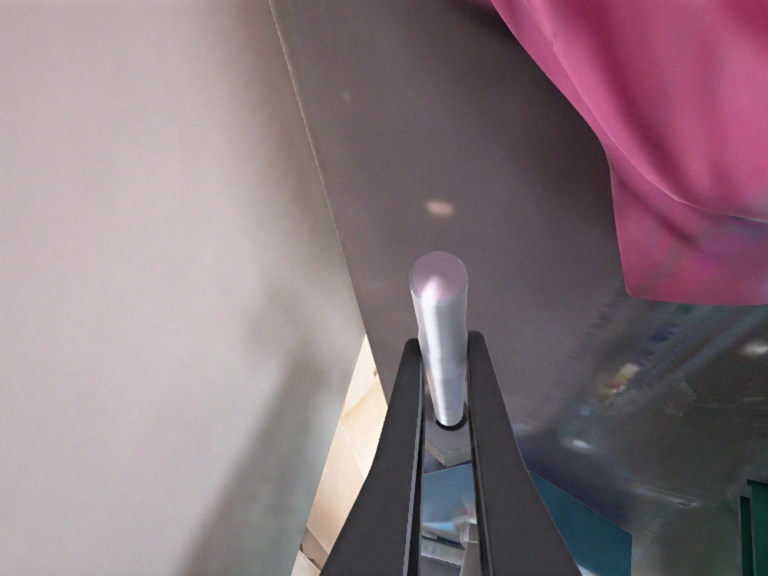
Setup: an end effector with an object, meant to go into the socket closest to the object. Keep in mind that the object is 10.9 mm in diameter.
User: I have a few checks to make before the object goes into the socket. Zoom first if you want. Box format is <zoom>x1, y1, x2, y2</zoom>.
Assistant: <zoom>410, 370, 510, 470</zoom>
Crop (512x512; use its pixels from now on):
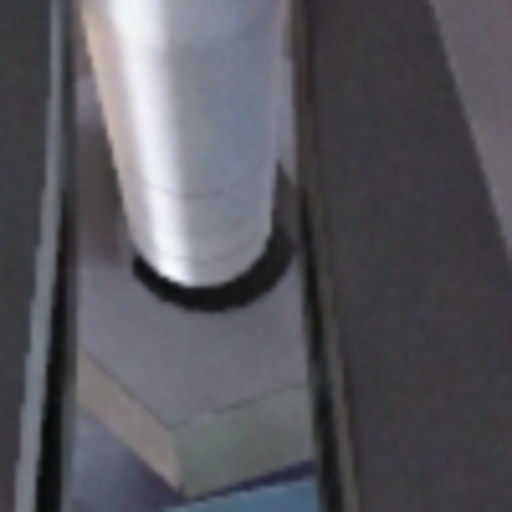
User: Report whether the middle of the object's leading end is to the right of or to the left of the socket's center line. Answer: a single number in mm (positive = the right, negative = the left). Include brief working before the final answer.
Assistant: Leading end at [199, 214], socket at [207, 219]
Gap along the axis ≈ 2.2 mm
Pushed straight in, it lands at [200, 221]
Its miss has a component of 7.2 px to the left
Scale that way ≈ 13.04 px/mm
Offset = 7.2 / 13.04 = 0.6 mm
Answer: -0.6
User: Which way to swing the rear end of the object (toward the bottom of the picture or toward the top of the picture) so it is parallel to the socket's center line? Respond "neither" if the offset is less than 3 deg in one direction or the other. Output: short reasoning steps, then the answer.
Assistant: Leading end at [199, 214]
50 mm back along its center line: [188, 80]
If it were straight, that would be at [165, 7]
The difference has a component of 73.3 px toward the bottom of the picture
At about 15.92 px/mm, that's 73.3 / 15.92 = 4.6 mm
Its rear end leans asin(4.6 / 50) = 5° that way, so its leading end points toward the top of the picture
Answer: Up
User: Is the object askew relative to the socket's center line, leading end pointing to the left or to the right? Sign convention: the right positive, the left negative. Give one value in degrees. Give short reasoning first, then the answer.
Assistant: Leading end at [199, 214]
50 mm back along its center line: [188, 80]
If it were straight, that would be at [165, 7]
The difference has a component of 19.3 px to the right
At about 16.55 px/mm, that's 19.3 / 16.55 = 1.2 mm
Its rear end leans asin(1.2 / 50) = 1° that way, so its leading end points to the left
Answer: -1
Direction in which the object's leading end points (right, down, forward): [0.12, 0.36, 0.92]
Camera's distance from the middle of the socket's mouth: 22.8 cm
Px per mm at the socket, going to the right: 13.0
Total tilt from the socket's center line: 5 deg
